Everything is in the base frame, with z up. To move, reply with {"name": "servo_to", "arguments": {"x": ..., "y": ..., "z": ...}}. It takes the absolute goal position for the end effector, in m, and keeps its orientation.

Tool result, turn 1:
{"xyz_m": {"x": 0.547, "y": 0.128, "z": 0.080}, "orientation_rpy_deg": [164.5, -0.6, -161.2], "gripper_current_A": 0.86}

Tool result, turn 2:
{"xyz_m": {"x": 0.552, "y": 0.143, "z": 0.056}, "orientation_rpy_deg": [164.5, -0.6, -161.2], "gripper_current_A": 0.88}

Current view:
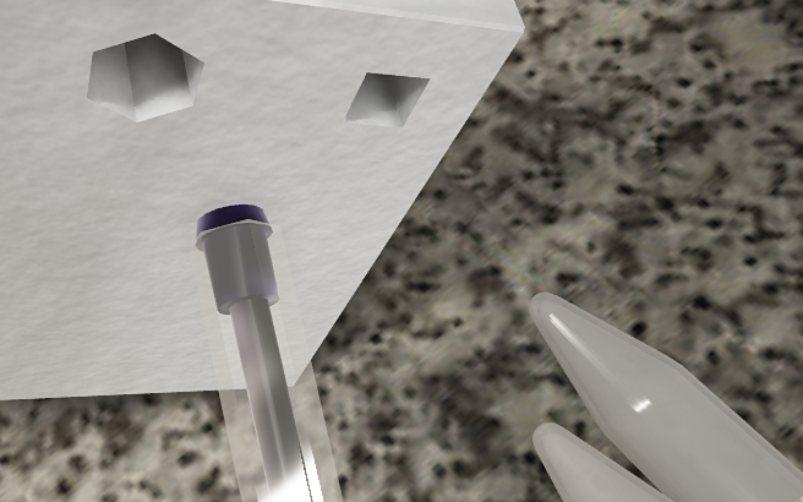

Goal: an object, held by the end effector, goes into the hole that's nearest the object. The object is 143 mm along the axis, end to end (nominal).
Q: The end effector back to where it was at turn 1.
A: {"name": "servo_to", "arguments": {"x": 0.547, "y": 0.128, "z": 0.080}}
